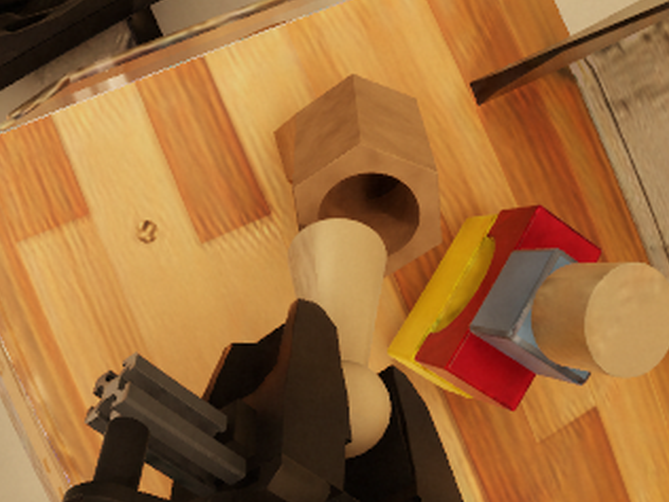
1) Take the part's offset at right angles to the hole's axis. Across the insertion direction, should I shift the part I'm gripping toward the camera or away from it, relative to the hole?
I should shift it toward the camera.

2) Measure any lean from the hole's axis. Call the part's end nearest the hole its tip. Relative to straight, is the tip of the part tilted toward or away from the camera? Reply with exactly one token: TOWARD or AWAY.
TOWARD

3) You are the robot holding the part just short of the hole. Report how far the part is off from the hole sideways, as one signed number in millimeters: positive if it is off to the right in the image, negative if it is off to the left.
-9 mm
